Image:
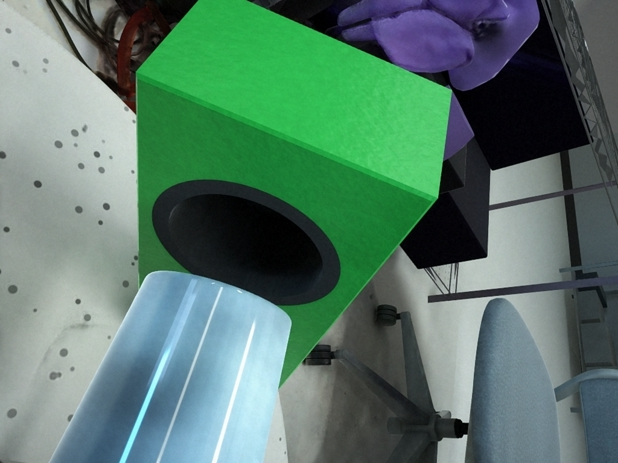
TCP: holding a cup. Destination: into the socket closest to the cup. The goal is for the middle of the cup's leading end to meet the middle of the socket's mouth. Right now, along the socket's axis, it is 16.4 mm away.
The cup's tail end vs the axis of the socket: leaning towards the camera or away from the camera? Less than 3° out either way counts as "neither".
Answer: Away
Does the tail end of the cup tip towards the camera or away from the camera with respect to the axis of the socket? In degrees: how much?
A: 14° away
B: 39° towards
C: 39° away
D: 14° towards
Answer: A
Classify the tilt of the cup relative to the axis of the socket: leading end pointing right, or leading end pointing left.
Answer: Left
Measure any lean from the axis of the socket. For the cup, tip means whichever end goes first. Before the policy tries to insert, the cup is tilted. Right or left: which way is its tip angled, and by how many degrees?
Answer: Left, 4 degrees
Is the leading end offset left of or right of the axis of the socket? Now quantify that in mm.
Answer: Left, 1 mm
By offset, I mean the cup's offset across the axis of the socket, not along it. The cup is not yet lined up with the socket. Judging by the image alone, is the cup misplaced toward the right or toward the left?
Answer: Toward the left
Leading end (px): (220, 299)
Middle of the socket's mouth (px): (244, 251)
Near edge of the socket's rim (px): (265, 205)
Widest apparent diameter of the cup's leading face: 153 px
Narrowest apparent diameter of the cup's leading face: 32 px
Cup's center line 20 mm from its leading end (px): (192, 378)
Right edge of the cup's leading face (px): (291, 322)
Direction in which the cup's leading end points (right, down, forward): [0.26, -0.89, 0.38]
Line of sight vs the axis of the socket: 58°
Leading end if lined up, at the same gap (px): (223, 301)
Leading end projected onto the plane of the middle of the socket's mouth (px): (242, 249)
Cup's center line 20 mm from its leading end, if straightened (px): (188, 372)
